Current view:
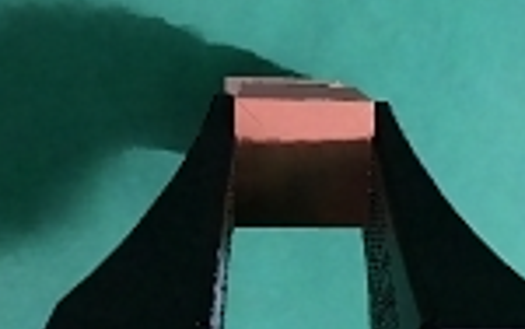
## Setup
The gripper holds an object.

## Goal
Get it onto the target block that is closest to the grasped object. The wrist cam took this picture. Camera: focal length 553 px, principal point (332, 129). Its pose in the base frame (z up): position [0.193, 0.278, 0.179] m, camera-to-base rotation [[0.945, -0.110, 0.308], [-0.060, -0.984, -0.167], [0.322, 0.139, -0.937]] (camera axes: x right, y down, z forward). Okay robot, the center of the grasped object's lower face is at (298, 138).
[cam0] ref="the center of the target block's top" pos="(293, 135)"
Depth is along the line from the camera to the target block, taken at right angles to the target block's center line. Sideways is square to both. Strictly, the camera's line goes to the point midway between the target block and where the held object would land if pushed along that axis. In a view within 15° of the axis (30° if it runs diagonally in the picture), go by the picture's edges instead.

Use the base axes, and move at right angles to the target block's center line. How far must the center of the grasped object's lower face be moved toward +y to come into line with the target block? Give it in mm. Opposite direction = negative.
0

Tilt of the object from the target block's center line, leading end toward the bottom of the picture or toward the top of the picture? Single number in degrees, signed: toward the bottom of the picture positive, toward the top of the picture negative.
-9

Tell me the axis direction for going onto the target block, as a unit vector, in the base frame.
[0.00, 0.00, -1.00]

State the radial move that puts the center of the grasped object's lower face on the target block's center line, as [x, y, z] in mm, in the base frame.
[-0.1, 0.0, 0.0]

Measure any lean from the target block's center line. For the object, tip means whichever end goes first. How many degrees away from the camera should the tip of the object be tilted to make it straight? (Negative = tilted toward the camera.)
-10°

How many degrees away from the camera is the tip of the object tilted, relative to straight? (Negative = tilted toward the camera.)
10°

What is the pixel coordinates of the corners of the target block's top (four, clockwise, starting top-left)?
(240, 81), (347, 84), (343, 185), (237, 189)

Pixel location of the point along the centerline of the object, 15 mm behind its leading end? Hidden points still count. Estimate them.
(300, 150)

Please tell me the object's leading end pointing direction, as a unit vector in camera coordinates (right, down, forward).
[-0.10, -0.19, 0.98]

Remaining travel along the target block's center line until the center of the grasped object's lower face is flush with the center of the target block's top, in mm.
Hard to tell from this far: roughly 0 to 7 mm. A closer look would help.

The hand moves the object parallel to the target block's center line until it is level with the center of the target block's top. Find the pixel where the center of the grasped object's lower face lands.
(294, 135)

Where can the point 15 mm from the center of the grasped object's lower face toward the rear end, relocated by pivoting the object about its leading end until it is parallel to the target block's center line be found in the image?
(314, 147)

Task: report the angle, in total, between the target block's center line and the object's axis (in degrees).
13
